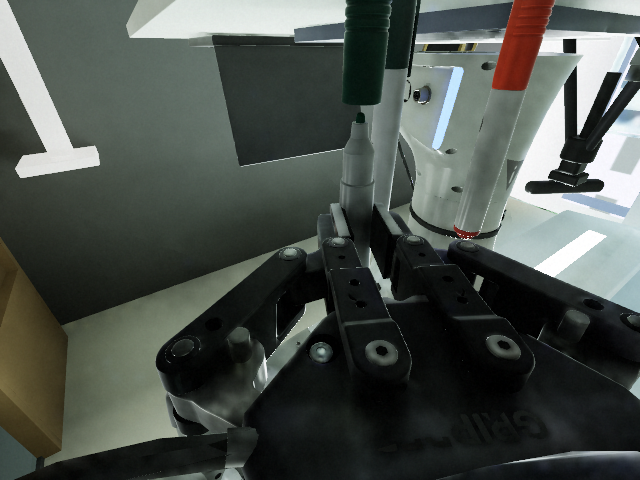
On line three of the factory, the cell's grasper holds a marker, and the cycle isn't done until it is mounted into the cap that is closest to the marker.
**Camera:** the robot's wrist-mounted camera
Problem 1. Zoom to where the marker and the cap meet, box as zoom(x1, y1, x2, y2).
zoom(300, 80, 410, 190)
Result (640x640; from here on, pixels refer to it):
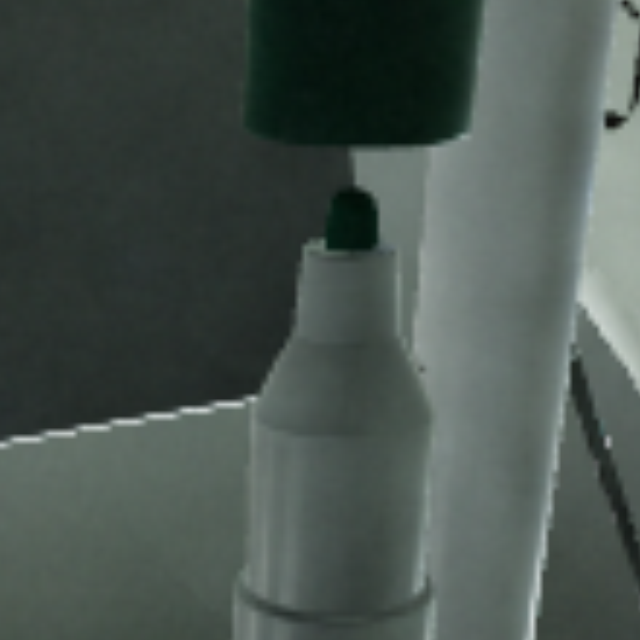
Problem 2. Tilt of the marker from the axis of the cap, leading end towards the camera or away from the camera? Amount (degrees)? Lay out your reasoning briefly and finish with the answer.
Leading end at [353, 188]
30 mm back along its center line: [336, 583]
If it were straight, that would be at [331, 583]
The difference has a component of 0.1 px towards the camera
At about 4.55 px/mm, that's 0.1 / 4.55 = 0.0 mm
Its tail end leans asin(0.0 / 30) = 0° that way
Answer: 0 degrees
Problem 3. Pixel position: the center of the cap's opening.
[356, 129]
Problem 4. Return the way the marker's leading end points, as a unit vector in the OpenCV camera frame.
[-0.02, -0.84, -0.53]
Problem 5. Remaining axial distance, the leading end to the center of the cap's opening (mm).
4.2 mm
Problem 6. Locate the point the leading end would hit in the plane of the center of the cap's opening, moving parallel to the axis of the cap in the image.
[357, 124]
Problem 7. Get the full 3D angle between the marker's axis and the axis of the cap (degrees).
1 degree
